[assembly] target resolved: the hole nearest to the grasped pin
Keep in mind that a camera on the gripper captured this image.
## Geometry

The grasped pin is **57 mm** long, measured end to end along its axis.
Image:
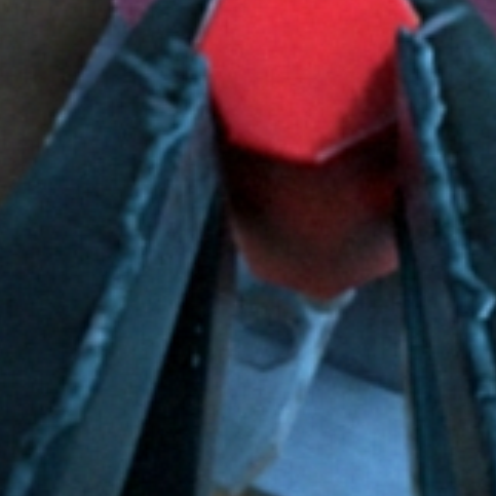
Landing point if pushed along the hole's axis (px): [325, 320]
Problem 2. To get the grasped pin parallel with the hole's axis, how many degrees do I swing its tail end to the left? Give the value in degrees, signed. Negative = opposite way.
-1
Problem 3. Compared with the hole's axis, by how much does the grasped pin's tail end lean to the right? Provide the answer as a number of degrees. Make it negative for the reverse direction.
-1
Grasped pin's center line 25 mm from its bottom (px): [320, 217]
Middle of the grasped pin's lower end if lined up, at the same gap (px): [261, 307]
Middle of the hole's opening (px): [263, 325]
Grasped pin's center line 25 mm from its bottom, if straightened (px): [326, 215]
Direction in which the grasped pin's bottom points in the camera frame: [0.08, 0.45, 0.89]
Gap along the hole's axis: 6 mm
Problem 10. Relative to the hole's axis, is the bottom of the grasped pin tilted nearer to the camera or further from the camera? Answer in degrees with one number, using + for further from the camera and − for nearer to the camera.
0
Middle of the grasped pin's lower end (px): [325, 302]
